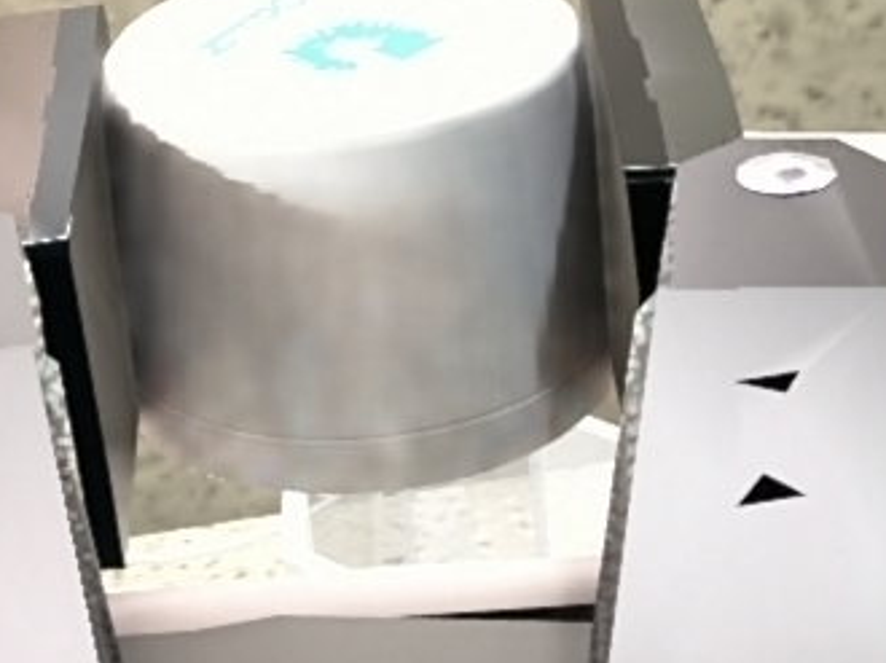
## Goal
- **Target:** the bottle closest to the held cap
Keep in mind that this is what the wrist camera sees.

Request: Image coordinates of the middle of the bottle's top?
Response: (473, 498)

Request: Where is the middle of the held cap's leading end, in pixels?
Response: (372, 366)

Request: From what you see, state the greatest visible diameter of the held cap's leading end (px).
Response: 500 px

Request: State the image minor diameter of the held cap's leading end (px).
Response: 242 px

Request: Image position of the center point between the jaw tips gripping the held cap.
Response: (353, 124)

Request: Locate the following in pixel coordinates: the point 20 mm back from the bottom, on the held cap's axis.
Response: (343, 84)

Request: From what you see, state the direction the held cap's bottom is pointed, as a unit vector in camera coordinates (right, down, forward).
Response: [0.10, 0.87, 0.48]

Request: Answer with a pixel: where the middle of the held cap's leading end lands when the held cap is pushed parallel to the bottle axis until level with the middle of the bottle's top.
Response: (385, 492)

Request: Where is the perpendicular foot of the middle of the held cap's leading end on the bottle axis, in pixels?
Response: (462, 370)

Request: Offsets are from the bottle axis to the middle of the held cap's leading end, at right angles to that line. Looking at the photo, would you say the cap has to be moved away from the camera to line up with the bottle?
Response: No

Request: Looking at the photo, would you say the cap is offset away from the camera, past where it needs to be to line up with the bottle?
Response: Yes

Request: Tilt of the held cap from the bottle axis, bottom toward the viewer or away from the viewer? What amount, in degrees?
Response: Away, 0.6°
